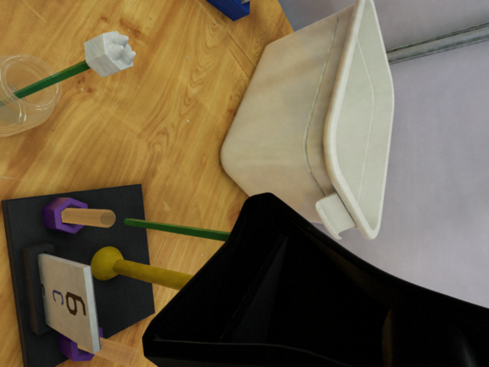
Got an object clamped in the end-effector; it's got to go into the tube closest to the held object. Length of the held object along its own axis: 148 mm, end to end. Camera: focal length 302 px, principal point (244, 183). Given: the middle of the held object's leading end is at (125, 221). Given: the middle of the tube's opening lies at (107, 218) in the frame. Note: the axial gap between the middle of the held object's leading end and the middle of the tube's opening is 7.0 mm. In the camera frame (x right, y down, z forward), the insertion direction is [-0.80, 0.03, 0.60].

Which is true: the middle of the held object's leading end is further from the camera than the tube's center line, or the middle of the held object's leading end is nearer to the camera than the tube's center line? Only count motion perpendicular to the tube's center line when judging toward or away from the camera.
Further
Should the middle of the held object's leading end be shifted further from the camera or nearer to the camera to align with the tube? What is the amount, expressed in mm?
10.0 mm nearer
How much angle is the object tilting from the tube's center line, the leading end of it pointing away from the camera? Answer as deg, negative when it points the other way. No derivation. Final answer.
3
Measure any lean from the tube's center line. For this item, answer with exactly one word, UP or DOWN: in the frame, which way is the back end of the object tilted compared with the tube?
DOWN
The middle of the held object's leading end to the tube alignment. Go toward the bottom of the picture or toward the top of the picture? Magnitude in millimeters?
0.8 mm up
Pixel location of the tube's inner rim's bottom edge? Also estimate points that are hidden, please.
(106, 226)
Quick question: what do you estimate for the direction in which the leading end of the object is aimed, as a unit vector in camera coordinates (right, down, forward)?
[-0.76, 0.00, 0.65]
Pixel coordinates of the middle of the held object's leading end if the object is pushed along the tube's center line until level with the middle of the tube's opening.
(120, 220)
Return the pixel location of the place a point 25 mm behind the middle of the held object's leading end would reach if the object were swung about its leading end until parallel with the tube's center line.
(146, 223)
